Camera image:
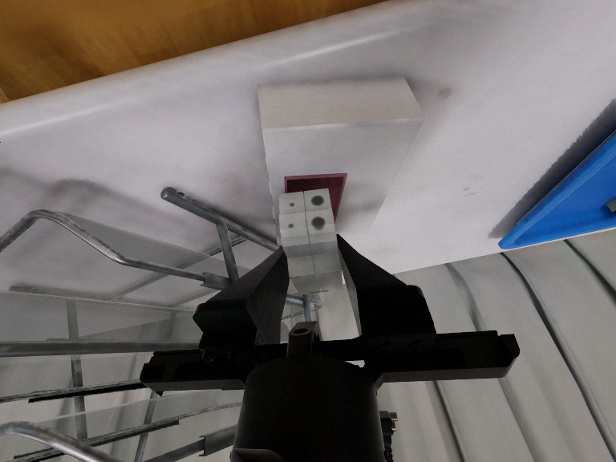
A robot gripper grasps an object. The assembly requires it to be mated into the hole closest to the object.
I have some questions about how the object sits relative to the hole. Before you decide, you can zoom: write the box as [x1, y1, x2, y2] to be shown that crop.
[210, 160, 370, 320]
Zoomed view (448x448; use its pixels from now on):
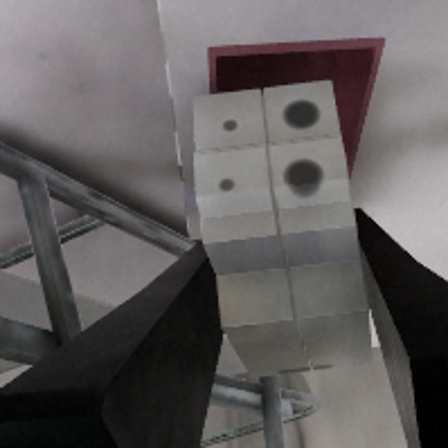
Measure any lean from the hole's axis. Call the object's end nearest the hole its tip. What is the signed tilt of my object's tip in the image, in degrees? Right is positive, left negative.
3°
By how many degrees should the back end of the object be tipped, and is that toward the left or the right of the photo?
3°, toward the right.
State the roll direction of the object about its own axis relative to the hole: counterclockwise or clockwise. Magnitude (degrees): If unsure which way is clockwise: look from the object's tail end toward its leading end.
counterclockwise, 10 degrees
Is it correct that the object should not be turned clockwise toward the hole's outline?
No
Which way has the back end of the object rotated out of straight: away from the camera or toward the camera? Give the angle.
Toward the camera, 4°
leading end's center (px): (280, 164)
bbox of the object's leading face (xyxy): [191, 71, 348, 234]
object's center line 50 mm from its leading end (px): (302, 339)
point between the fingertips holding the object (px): (291, 225)
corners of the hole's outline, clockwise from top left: (215, 57), (378, 41), (338, 203), (222, 217)
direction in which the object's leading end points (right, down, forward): [-0.10, -0.85, 0.52]
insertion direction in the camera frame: [-0.16, -0.87, 0.47]
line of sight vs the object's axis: 56 degrees
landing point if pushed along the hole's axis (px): (277, 145)
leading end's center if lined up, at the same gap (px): (292, 162)
